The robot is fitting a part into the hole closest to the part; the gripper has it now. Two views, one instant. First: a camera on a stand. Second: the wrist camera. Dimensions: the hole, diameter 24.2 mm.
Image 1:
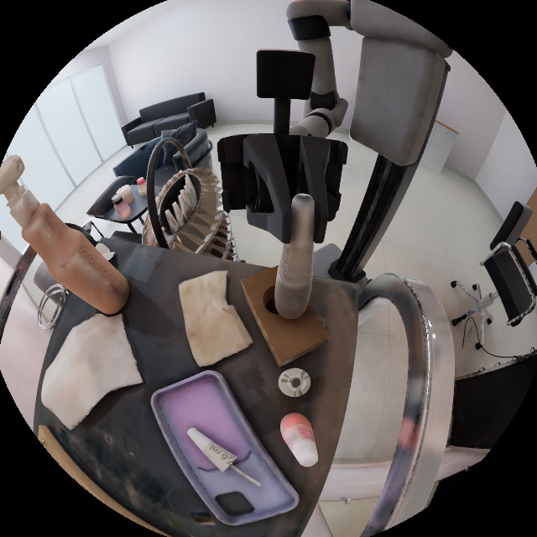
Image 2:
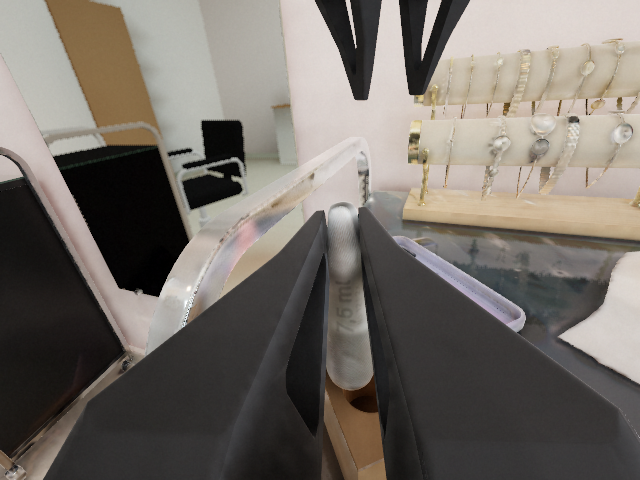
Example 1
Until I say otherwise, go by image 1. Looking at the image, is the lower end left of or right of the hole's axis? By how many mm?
9.1 mm right

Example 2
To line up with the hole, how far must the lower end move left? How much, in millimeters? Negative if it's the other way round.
9.1

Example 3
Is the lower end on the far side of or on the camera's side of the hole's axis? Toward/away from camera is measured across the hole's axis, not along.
camera's side

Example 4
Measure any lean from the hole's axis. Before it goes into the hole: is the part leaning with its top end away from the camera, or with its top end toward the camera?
away

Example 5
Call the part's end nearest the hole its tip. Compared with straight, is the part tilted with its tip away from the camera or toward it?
It's tilted with its tip toward the camera.

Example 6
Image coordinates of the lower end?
[290, 306]

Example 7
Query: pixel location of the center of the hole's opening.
[278, 299]

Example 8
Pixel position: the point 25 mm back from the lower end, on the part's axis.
[293, 287]

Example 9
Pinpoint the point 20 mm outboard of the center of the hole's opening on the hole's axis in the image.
[279, 286]

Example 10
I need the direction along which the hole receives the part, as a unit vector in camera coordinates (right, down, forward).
[0.03, 0.55, 0.84]

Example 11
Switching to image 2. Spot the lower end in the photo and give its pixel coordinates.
[350, 370]

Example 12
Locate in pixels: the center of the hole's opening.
[368, 386]

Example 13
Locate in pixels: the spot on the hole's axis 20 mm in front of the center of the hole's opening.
[368, 355]

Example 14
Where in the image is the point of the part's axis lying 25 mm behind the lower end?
[348, 337]

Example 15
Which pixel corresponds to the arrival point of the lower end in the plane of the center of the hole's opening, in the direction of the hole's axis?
[350, 372]

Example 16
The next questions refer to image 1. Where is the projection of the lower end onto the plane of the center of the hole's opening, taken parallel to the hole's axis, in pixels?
[290, 307]
